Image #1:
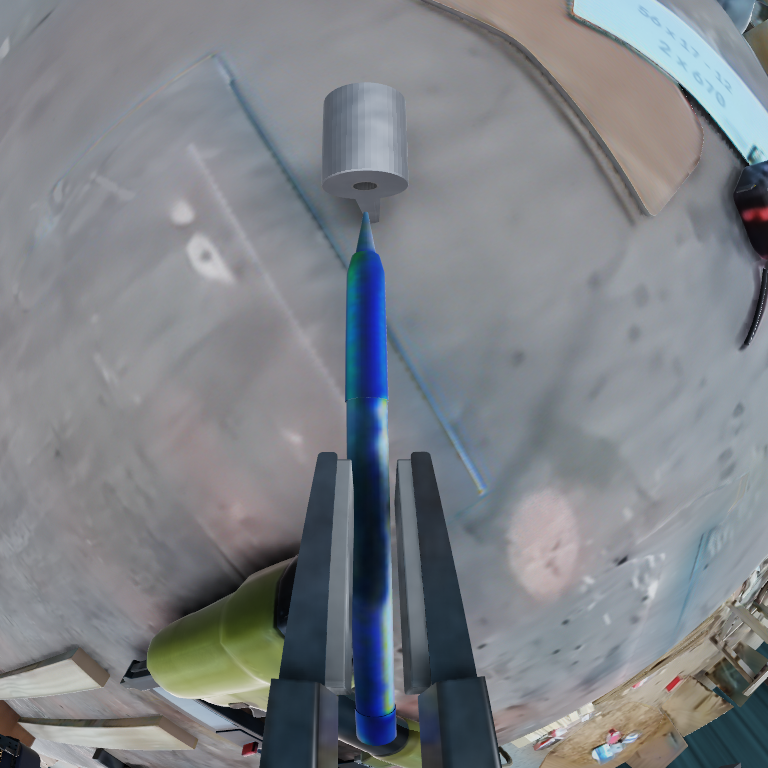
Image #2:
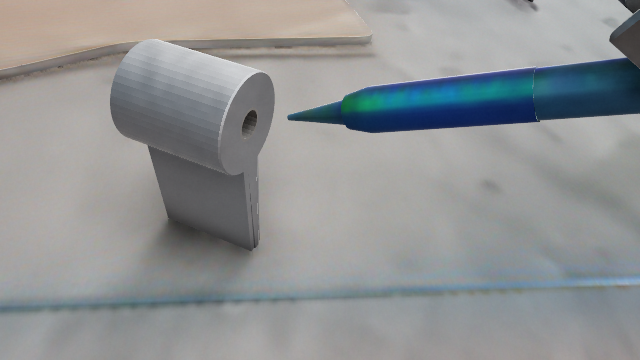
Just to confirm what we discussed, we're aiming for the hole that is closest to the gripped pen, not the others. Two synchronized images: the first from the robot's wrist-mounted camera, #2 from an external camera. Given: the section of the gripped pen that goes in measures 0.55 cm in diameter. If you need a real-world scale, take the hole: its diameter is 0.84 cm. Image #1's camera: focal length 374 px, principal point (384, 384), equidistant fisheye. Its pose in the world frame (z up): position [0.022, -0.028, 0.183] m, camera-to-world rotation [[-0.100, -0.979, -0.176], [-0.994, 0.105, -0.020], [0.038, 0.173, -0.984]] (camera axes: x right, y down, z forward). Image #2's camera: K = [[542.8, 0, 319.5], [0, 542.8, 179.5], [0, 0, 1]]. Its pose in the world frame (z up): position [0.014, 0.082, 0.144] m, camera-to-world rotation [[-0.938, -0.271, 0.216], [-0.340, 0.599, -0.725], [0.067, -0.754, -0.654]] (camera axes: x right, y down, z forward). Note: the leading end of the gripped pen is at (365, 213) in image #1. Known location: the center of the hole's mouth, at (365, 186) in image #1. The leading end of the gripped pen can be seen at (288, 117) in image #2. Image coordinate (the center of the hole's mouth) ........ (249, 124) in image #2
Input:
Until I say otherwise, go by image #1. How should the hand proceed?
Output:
Tilt the gripped pen's back end 24.4° further from the camera, pivoting on its leading end. Shift the gripped pen 6.5 mm further from the camera. Then slide it straight in.
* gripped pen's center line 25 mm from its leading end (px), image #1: (365, 276)
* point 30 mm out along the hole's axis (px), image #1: (366, 267)
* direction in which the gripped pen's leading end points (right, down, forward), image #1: [-0.02, -0.97, 0.25]
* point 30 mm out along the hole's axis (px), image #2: (347, 157)
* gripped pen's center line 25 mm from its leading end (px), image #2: (373, 109)
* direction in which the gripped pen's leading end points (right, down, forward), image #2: [-0.85, 0.02, 0.53]
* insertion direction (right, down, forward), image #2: [-0.91, -0.32, 0.28]
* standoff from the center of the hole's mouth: 12.2 mm
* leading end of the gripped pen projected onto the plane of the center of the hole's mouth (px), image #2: (249, 104)
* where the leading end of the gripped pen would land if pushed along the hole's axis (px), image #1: (365, 179)

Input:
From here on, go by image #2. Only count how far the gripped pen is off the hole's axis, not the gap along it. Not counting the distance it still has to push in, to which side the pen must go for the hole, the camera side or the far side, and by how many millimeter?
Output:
To the far side, 4.0 mm.

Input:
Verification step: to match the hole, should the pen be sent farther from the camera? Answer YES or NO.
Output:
YES
